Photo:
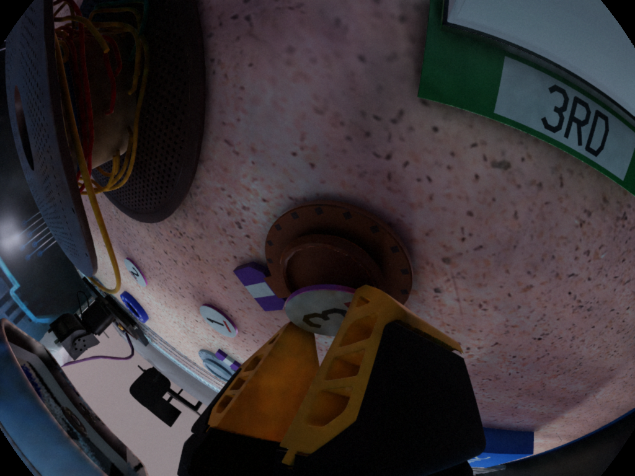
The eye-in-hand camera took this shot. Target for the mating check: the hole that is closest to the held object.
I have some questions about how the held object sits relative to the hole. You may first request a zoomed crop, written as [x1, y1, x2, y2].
[230, 210, 410, 390]
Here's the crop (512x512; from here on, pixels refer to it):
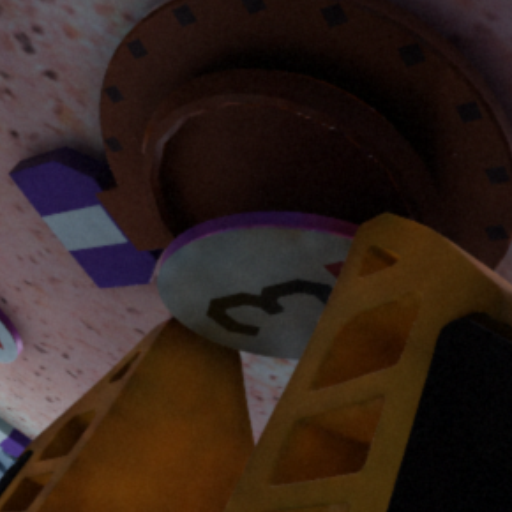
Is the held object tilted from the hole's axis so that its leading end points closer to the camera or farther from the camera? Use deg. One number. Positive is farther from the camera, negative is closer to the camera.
-5
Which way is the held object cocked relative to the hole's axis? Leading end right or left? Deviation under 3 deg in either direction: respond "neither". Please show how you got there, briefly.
Leading end at (291, 286)
10 mm back along its center line: (284, 344)
If it were straight, that would be at (268, 336)
The difference has a component of 18.9 px right
At about 6.91 px/mm, that's 18.9 / 6.91 = 2.7 mm
Its back end leans asin(2.7 / 10) = 16° that way, so its leading end points left
Answer: left
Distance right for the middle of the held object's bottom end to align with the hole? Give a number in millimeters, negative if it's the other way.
-6.5
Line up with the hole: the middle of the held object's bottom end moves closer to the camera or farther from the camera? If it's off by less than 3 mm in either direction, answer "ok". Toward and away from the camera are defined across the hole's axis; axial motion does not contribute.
closer
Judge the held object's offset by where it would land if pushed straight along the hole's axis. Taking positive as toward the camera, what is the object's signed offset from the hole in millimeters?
-5.0 mm
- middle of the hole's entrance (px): (276, 219)
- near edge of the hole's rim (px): (318, 122)
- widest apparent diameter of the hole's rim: 274 px
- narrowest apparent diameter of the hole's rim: 183 px
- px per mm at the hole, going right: 6.5
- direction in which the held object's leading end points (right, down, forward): [0.12, -0.68, 0.72]
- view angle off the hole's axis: 49 deg
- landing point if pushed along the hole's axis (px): (304, 255)
